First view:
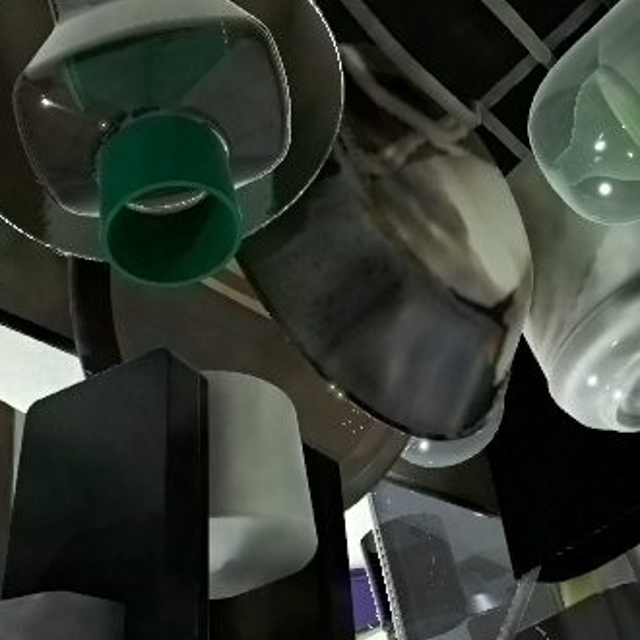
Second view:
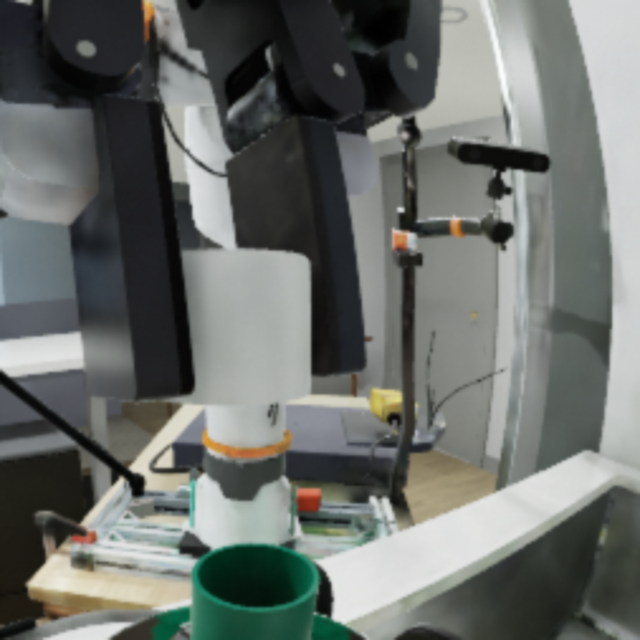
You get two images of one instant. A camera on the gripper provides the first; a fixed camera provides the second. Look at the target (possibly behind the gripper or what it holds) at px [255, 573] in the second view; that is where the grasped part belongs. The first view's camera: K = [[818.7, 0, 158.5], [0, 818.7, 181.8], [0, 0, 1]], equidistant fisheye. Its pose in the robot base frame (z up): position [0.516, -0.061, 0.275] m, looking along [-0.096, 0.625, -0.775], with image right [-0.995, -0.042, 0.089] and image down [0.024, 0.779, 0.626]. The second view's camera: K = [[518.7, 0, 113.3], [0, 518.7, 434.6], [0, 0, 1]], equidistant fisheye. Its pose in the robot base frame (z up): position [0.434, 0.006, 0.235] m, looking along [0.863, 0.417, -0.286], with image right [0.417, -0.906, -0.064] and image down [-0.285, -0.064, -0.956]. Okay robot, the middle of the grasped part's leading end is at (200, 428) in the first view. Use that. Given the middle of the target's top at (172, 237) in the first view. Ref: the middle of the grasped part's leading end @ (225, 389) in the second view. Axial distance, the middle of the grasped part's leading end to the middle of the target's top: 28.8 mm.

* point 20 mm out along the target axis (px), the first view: (189, 347)
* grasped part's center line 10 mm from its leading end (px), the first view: (206, 499)
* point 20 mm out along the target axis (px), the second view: (261, 451)
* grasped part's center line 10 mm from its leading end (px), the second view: (225, 316)
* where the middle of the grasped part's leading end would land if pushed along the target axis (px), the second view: (223, 571)
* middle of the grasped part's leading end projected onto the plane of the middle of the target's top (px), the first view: (175, 262)

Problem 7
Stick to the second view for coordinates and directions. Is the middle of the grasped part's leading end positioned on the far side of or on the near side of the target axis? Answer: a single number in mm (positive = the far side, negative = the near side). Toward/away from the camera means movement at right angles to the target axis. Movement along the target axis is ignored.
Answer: +0.3

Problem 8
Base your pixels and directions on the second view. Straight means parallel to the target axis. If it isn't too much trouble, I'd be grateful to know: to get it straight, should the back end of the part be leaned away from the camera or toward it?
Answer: Toward

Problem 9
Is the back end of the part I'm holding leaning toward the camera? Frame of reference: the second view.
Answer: No.

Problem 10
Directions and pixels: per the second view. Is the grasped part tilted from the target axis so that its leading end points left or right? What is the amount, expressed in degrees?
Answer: 1° left

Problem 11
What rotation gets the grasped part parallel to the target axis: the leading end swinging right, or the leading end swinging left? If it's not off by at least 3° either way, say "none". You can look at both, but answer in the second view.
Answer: none

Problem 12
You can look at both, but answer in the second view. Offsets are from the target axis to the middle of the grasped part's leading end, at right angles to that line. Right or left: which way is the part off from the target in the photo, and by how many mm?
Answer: Left, 5.1 mm
